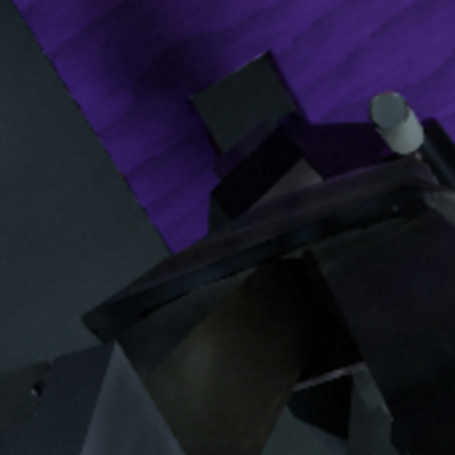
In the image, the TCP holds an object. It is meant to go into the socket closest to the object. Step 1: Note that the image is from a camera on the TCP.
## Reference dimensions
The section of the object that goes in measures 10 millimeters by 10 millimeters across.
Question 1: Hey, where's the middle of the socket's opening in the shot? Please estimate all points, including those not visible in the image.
[251, 112]
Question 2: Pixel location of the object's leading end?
[256, 157]
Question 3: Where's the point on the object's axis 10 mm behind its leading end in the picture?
[279, 185]
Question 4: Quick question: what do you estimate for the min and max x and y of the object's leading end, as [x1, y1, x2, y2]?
[212, 114, 299, 199]
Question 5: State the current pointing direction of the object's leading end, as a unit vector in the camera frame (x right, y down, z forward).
[-0.27, -0.35, 0.90]
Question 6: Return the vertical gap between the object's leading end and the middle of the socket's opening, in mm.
1.9 mm
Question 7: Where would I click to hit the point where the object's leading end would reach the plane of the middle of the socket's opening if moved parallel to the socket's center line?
[252, 152]
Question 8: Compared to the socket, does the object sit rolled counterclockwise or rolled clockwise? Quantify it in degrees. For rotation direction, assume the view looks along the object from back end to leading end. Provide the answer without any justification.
Counterclockwise, 13°
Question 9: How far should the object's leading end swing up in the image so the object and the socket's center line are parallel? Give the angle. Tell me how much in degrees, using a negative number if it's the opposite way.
0
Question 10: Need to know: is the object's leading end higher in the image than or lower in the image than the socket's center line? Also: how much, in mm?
Lower, 5.4 mm
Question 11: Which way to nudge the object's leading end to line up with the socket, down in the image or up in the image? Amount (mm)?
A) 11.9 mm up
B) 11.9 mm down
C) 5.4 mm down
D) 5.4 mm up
D
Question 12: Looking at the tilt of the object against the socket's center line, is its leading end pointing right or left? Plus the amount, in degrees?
0°
